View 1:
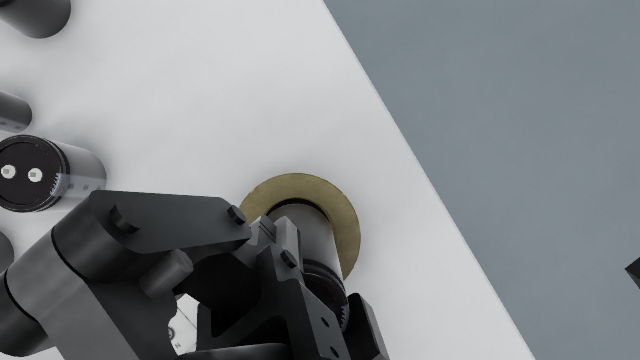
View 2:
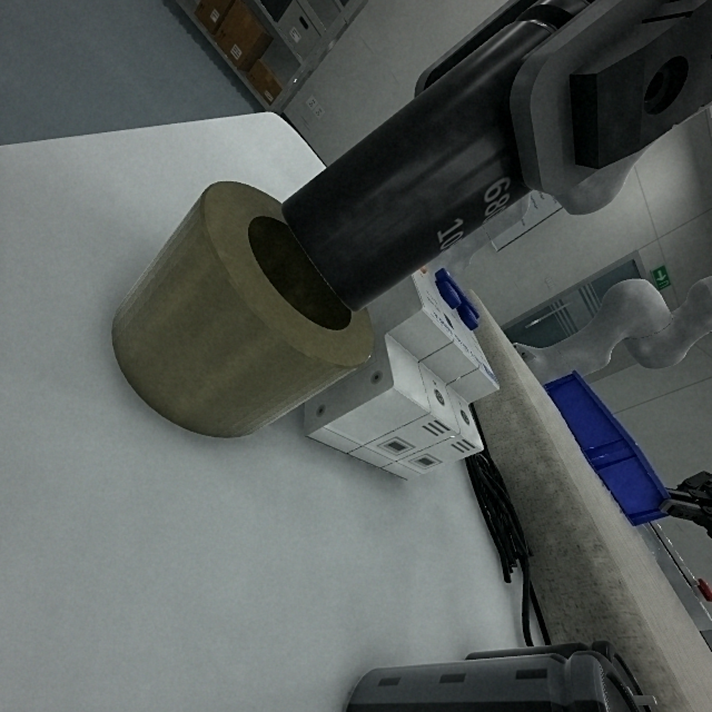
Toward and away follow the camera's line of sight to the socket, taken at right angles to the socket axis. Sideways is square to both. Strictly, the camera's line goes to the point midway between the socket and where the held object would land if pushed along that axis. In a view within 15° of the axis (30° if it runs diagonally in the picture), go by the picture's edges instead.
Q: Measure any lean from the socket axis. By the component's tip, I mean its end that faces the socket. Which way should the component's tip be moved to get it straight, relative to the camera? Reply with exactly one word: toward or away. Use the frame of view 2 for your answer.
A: away

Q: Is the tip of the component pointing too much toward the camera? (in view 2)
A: Yes

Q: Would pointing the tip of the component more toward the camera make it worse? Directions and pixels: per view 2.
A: Yes
